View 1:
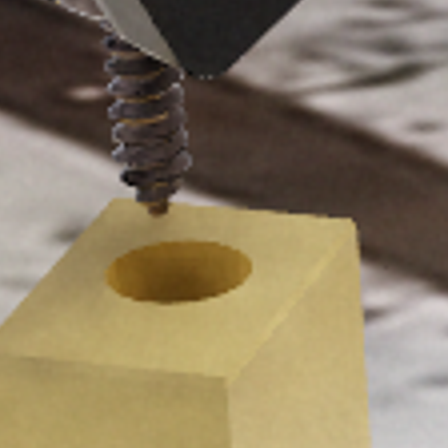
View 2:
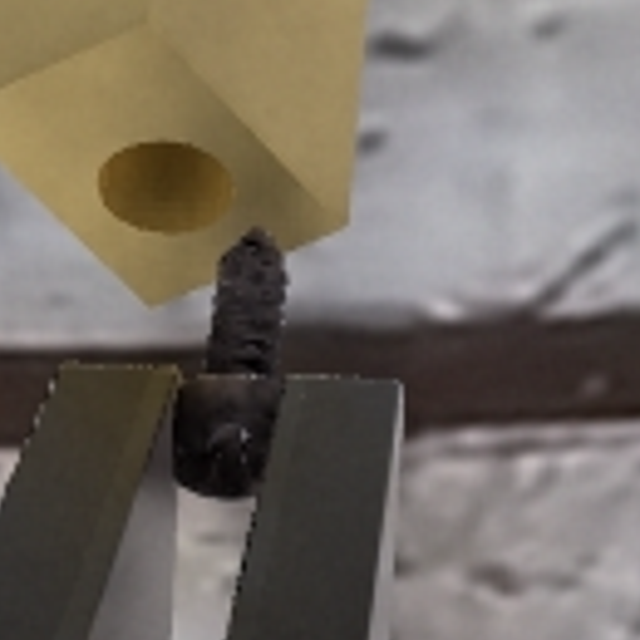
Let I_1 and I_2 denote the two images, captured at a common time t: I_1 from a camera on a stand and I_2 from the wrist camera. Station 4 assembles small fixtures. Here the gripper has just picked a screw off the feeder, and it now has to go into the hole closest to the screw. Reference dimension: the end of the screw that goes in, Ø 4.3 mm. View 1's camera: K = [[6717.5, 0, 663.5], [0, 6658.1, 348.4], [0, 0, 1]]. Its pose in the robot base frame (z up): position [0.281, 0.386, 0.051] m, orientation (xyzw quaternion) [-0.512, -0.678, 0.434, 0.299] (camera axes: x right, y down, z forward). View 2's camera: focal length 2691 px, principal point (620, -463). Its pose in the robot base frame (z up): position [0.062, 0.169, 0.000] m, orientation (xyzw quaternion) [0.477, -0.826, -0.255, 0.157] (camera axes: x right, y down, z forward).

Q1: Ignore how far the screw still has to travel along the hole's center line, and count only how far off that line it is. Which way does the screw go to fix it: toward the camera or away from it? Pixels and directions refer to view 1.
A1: Toward the camera, 6.0 mm.
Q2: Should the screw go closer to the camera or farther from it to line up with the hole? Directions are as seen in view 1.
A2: Closer
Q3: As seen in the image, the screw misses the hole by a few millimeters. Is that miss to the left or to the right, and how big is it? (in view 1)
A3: To the left, 0.9 mm
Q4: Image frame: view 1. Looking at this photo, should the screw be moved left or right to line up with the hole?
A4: It should be moved right.
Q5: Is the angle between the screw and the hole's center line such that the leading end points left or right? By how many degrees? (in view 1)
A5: 0°
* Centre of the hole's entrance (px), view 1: (178, 271)
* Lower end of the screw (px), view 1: (158, 212)
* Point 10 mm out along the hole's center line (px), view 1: (165, 110)
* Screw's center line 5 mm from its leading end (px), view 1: (151, 133)
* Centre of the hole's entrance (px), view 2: (165, 188)
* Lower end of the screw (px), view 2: (256, 233)
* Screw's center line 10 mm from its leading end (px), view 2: (238, 367)
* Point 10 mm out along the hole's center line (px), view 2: (144, 321)
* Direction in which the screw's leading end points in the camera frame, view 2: [-0.01, -0.56, 0.83]
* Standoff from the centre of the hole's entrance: 1.0 mm
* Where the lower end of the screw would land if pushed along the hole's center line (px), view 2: (257, 220)
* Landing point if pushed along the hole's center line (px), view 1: (160, 227)
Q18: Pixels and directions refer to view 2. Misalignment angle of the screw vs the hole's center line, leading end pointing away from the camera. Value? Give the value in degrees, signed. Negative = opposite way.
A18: 0
